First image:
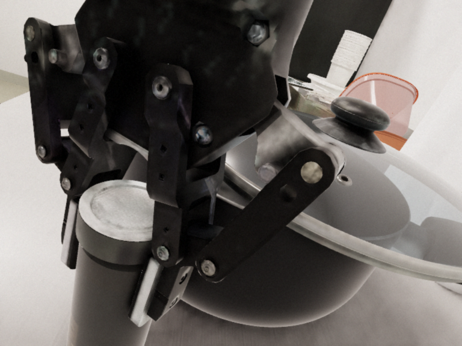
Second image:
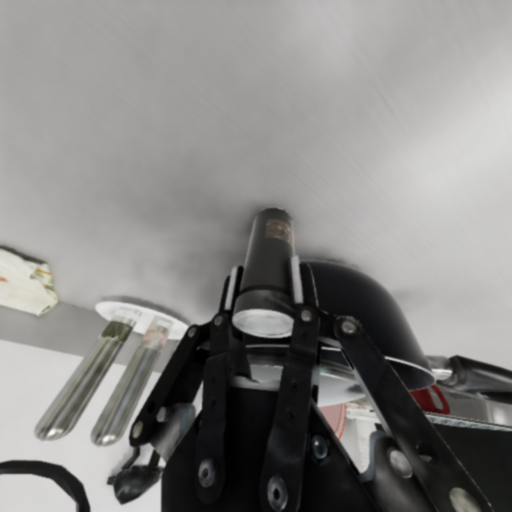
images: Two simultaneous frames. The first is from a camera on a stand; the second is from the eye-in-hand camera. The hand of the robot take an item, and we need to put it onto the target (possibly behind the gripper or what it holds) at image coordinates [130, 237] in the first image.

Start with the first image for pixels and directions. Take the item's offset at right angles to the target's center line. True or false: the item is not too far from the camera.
True

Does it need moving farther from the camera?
Yes.

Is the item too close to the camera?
Yes.

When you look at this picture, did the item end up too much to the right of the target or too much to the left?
left

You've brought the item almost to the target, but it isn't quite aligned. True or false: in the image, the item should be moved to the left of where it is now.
False

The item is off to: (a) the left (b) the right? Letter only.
a
